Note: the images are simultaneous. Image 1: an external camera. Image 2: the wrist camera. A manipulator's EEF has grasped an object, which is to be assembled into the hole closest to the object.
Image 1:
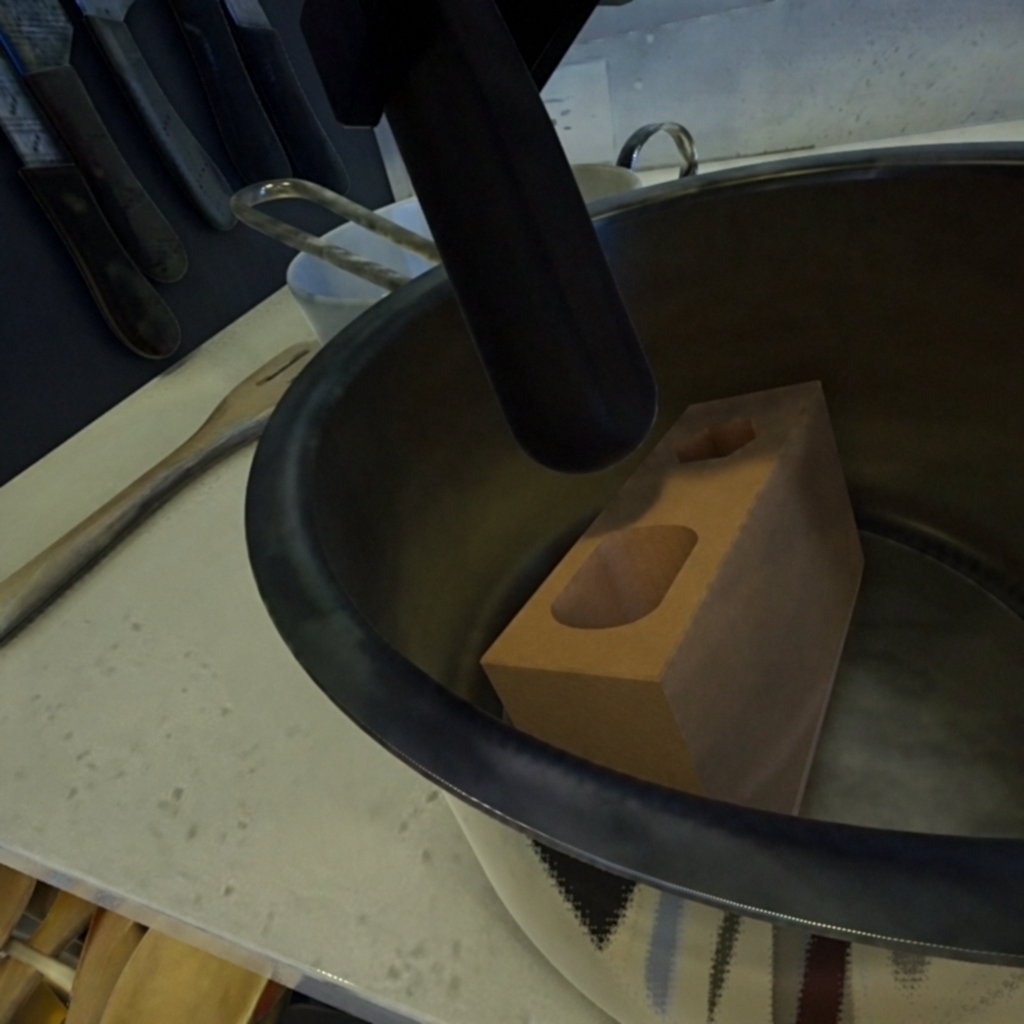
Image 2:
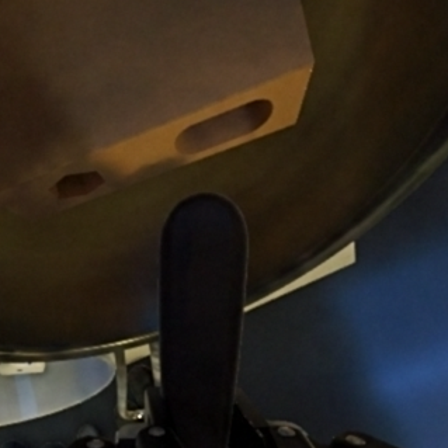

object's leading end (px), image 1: [609, 468]
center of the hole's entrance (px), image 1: [624, 572]
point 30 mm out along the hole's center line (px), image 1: [561, 419]
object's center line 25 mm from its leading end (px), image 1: [554, 339]
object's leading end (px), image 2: [204, 191]
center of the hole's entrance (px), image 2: [222, 129]
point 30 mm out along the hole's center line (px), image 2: [244, 223]
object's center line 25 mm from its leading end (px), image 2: [202, 270]
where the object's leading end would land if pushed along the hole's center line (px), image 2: [192, 143]
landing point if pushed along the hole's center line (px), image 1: [638, 542]
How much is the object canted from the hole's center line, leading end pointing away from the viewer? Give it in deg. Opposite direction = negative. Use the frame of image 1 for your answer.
-21
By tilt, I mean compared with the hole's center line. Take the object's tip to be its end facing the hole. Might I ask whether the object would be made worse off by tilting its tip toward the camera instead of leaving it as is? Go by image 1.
Yes
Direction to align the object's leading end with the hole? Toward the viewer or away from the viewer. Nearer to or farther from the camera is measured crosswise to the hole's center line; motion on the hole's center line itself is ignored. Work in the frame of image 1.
toward
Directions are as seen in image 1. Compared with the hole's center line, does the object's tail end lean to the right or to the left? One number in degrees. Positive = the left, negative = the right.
1
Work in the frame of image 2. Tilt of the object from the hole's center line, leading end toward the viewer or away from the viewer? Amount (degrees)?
toward, 13°
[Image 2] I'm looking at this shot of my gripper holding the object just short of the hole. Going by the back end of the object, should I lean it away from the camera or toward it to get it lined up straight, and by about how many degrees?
Toward the camera, 13°
